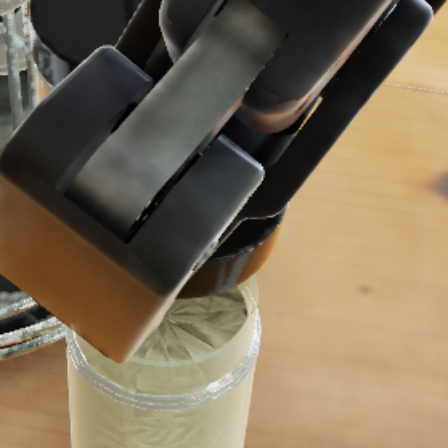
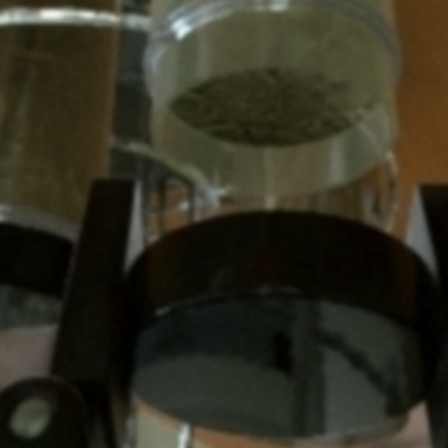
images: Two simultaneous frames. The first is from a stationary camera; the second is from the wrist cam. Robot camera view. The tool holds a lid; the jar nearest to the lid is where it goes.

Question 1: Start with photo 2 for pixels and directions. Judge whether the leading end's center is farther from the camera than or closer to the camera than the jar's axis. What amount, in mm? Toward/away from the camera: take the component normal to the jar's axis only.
0.1 mm farther
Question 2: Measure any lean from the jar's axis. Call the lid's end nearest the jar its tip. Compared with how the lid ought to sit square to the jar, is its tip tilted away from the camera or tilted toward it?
Away from the camera
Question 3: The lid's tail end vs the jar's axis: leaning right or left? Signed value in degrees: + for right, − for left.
-1
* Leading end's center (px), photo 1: (168, 206)
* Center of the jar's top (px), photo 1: (165, 289)
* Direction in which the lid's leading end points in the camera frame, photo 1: [-0.21, 0.51, 0.83]
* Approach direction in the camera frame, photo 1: [-0.09, 0.56, 0.83]
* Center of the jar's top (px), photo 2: (273, 137)
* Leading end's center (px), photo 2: (278, 296)
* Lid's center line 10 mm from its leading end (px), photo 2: (278, 361)
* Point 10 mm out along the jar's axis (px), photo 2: (274, 190)
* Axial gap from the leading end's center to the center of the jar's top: 27.6 mm
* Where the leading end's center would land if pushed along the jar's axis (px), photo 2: (274, 137)
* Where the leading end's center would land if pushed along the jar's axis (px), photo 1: (164, 290)
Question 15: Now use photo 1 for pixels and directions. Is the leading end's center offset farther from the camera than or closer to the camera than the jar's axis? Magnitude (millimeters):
0.1 mm closer
